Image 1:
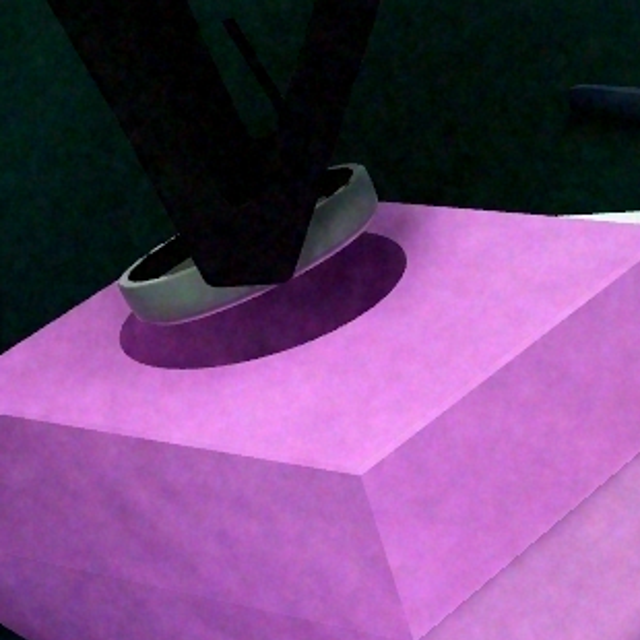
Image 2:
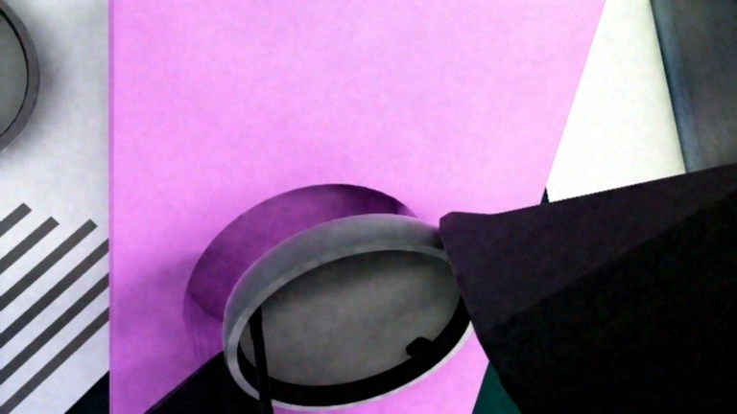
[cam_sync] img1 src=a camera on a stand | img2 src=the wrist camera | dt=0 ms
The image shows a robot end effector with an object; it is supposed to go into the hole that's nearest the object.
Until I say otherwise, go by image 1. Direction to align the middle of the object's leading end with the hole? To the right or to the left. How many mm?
Left, 1.6 mm

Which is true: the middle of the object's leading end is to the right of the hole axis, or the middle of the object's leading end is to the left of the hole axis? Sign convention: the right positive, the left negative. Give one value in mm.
1.6

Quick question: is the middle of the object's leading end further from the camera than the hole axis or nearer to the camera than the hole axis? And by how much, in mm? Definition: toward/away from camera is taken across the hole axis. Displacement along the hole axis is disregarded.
Nearer, 6.5 mm

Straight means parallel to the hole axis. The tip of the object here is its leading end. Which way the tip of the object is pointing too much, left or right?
It points too much to the right.

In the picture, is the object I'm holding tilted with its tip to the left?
No

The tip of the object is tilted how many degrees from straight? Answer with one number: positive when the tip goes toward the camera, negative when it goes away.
+11°

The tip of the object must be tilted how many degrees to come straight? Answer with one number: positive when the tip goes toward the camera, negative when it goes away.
-11°
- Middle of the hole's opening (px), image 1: [263, 297]
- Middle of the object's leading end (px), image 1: [263, 268]
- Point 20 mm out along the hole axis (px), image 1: [230, 197]
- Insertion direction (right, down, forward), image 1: [0.23, 0.87, 0.43]
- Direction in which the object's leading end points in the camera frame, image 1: [0.40, 0.87, 0.27]
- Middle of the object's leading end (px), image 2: [348, 299]
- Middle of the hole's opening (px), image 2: [319, 303]
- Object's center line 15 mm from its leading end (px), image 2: [368, 364]
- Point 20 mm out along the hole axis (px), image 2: [347, 368]
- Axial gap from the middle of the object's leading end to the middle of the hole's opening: 7.7 mm
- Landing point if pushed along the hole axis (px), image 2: [337, 277]
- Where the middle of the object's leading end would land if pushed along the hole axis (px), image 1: [275, 307]

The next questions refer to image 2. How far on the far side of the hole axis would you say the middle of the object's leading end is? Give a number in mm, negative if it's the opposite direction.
-3.9

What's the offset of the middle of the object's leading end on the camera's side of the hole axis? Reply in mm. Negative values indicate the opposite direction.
3.9
